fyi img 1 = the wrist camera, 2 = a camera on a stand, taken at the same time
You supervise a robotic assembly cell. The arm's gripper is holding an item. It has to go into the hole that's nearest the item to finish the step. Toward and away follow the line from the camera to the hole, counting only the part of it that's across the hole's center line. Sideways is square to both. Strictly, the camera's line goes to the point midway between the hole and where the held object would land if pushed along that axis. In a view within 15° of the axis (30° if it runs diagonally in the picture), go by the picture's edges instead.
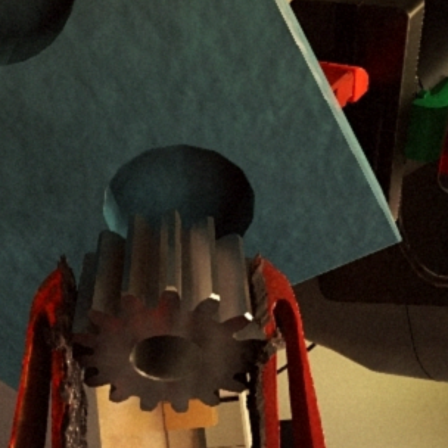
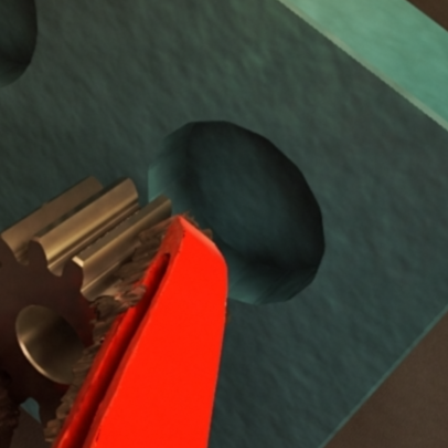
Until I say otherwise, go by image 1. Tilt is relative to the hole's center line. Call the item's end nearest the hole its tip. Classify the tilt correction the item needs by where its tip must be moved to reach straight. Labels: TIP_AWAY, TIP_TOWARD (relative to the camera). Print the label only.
TIP_TOWARD

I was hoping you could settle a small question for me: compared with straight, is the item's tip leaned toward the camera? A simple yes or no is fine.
No

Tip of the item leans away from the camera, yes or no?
Yes

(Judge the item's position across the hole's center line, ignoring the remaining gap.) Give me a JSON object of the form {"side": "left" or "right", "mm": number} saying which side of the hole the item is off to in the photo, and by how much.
{"side": "left", "mm": 3}

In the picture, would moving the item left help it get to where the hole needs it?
No

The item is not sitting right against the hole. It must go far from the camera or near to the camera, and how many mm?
Far from the camera, by 3 mm.

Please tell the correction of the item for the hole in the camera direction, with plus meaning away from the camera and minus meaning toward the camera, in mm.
+3 mm

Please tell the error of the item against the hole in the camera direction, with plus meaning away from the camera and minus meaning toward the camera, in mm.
-3 mm
